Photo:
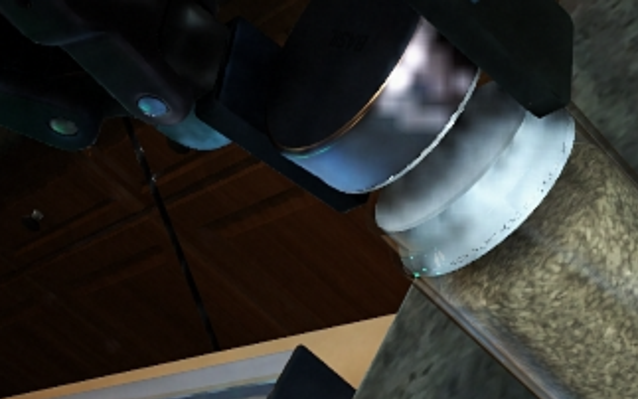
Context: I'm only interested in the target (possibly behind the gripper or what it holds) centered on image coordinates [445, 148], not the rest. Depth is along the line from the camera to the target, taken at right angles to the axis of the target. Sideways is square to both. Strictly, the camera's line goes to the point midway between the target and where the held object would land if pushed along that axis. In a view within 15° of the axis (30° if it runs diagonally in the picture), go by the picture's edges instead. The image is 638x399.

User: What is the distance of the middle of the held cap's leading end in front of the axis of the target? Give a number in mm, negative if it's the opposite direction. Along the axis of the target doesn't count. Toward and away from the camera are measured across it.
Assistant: -8
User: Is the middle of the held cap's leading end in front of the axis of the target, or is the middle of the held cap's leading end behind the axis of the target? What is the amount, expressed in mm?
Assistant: 8 mm behind
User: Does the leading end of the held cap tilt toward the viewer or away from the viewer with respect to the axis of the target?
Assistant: Away
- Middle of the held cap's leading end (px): (402, 84)
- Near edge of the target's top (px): (476, 181)
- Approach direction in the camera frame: [0.64, 0.61, 0.47]
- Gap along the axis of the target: 11 mm
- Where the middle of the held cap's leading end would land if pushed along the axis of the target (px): (444, 127)
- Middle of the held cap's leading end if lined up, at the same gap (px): (402, 104)
